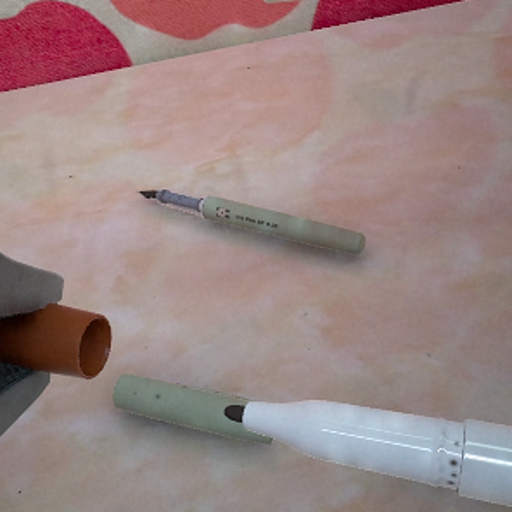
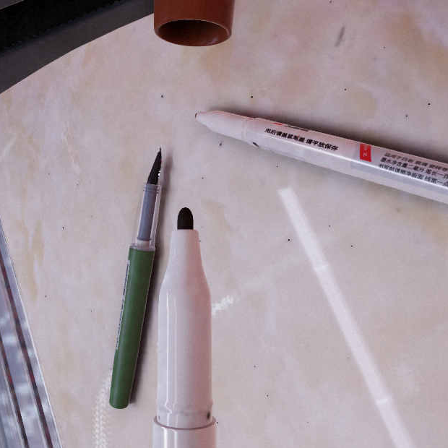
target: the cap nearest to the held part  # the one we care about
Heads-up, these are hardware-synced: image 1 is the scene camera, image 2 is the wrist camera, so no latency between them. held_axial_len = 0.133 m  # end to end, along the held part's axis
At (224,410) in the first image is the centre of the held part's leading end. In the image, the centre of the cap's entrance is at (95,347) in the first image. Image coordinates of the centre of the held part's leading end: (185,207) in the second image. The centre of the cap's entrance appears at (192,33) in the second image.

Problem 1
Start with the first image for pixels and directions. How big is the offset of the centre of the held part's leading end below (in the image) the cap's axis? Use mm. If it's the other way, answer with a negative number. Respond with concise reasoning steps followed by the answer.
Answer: Leading end at (224,410), cap at (95,347)
Gap along the axis ≈ 23.3 mm
Pushed straight in, it lands at (90,379)
Its miss has a component of 33.0 px down in the image
Scale that way ≈ 6.28 px/mm
Offset = 33.0 / 6.28 = 5.3 mm
=> +5.3
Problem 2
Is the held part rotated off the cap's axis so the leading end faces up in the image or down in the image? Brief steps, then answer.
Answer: Leading end at (224,410)
30 mm back along its center line: (438,451)
If it were straight, that would be at (436,460)
The difference has a component of 8.3 px up in the image
At about 7.72 px/mm, that's 8.3 / 7.72 = 1.1 mm
Its rear end leans asin(1.1 / 30) = 2° that way, so its leading end points down in the image
=> Down
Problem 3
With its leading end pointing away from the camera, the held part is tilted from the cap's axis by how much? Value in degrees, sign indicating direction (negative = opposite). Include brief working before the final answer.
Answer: If it were straight, the held part would be seen about 71° from end-on
It's seen about 74° from end-on
Its rear end leans 74 - 71 = 3° away from the camera, so its leading end points toward the camera
=> -3
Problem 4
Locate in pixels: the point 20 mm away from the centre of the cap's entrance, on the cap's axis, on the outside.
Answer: (209,370)
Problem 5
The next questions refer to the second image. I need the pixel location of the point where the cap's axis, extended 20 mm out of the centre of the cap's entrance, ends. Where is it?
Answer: (184,181)
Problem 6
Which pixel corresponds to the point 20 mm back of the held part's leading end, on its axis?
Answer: (184,337)
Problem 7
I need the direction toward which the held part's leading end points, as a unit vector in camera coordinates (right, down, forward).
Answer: [0.00, -1.00, -0.08]
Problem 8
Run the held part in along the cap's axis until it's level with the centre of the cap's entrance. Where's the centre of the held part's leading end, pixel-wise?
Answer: (194,47)
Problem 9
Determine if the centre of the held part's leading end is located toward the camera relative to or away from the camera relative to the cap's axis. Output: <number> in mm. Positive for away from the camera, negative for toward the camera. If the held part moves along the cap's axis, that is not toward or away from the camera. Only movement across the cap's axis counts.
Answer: +5.3
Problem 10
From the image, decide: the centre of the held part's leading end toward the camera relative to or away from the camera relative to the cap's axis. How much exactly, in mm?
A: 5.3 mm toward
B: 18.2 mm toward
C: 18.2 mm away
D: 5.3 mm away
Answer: D
